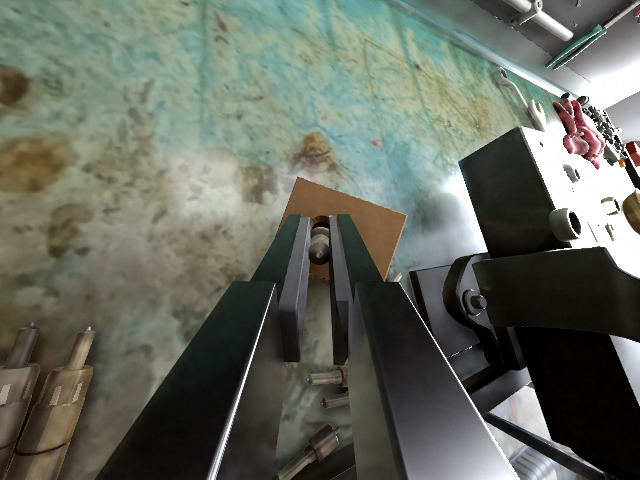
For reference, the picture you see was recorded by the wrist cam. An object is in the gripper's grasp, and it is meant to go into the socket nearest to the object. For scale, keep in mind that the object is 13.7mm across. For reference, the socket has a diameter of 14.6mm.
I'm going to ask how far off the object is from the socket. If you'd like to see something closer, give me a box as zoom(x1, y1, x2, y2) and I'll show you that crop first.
zoom(260, 190, 360, 290)
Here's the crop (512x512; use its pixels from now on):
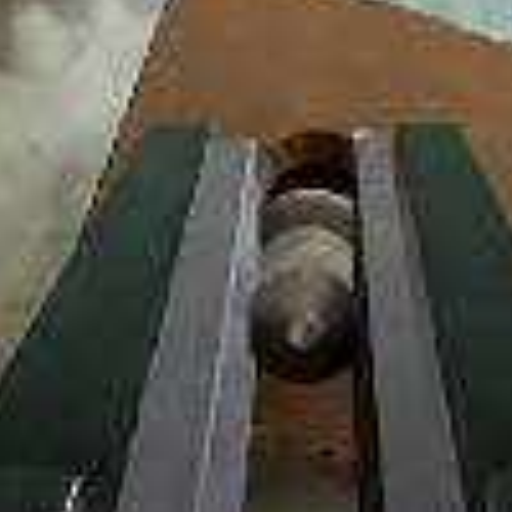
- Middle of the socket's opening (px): (315, 203)
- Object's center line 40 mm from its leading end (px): (304, 321)
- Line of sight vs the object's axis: 5.0 deg
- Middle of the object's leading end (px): (310, 262)

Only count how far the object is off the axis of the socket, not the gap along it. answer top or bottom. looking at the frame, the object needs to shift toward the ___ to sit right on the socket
top

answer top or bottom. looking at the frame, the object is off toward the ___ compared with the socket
bottom

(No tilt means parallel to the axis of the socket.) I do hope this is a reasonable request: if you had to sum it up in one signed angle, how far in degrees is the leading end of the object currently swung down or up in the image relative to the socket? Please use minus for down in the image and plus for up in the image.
+6.7°

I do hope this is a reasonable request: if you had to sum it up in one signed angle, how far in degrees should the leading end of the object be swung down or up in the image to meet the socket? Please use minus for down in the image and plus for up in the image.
-6.7°
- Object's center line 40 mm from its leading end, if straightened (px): (303, 242)
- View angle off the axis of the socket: 4.7 deg

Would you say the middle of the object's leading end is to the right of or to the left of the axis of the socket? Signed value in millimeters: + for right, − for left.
-0.5

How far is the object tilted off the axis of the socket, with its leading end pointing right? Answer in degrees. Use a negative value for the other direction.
-0.1

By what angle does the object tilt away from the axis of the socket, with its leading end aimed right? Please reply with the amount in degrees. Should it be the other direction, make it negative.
-0.1
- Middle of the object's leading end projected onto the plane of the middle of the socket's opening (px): (311, 264)
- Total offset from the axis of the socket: 6.1 mm
